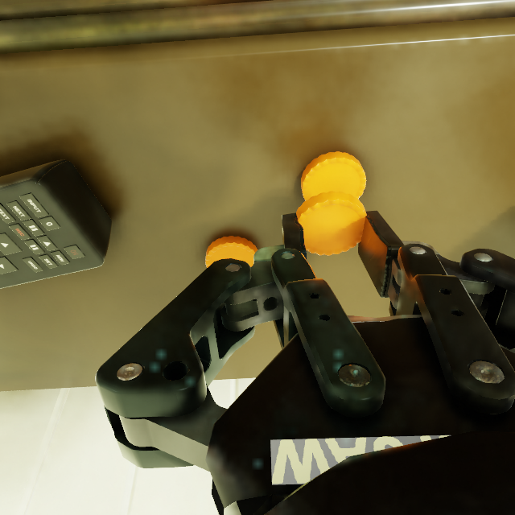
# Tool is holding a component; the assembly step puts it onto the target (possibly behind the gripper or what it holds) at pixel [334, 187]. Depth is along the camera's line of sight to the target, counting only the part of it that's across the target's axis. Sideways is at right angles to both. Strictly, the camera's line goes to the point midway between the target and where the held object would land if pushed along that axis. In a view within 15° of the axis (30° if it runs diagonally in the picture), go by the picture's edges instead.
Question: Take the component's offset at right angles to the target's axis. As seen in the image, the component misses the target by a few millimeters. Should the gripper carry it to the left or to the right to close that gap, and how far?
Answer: To the right, 6.5 mm
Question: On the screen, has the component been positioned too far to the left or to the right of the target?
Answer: It has been positioned too far to the left.
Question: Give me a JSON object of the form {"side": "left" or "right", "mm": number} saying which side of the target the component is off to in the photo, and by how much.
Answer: {"side": "left", "mm": 6.5}
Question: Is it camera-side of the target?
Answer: Yes.
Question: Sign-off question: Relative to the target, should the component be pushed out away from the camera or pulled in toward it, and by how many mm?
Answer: Out away from the camera, 2.9 mm
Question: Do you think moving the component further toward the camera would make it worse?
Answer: Yes
